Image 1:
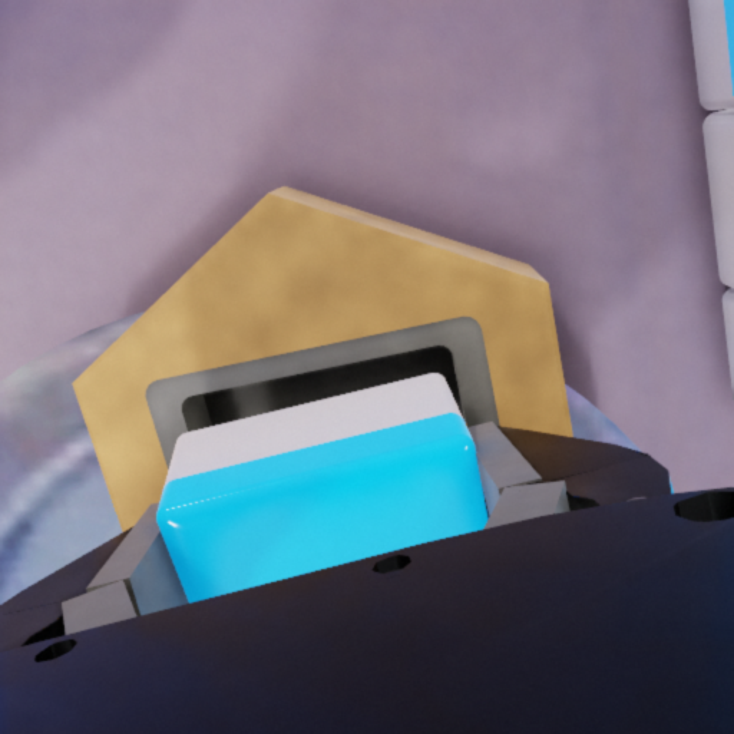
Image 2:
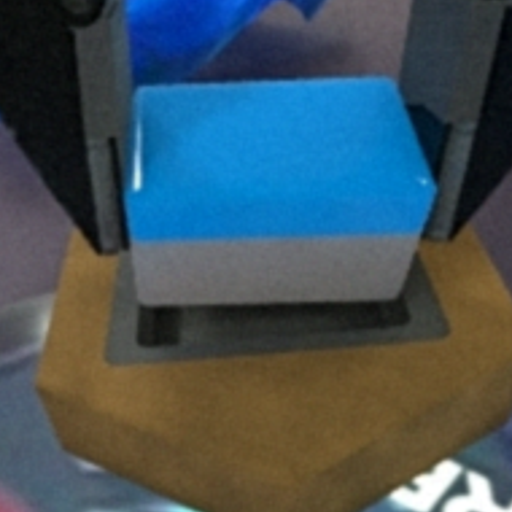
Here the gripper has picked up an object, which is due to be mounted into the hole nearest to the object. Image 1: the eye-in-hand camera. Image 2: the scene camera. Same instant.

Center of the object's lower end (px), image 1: (331, 482)
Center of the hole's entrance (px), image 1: (335, 464)
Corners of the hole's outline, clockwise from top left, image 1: (178, 398), (450, 342), (487, 528), (231, 574)
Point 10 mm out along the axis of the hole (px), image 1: (331, 485)
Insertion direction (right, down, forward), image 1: [0.03, -0.28, 0.96]
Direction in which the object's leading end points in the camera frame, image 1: [-0.09, -0.39, 0.92]
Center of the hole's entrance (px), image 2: (263, 275)
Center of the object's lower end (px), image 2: (260, 243)
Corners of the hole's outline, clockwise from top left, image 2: (146, 236), (372, 212), (414, 325), (134, 348)
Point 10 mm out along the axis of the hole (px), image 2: (261, 237)
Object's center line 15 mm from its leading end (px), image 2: (266, 185)
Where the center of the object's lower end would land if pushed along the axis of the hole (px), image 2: (262, 275)
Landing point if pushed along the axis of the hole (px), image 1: (334, 464)
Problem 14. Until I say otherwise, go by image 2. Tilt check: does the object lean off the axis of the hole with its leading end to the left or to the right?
Left
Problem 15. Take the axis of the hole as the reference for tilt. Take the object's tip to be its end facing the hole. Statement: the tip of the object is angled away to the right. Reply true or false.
false
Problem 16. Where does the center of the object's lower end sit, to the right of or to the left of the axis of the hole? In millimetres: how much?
Left, 0.2 mm
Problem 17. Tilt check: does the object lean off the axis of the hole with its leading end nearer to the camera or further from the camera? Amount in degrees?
Further, 8°
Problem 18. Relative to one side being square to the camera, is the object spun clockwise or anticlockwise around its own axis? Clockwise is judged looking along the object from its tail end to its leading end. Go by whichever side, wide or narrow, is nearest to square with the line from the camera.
Anticlockwise
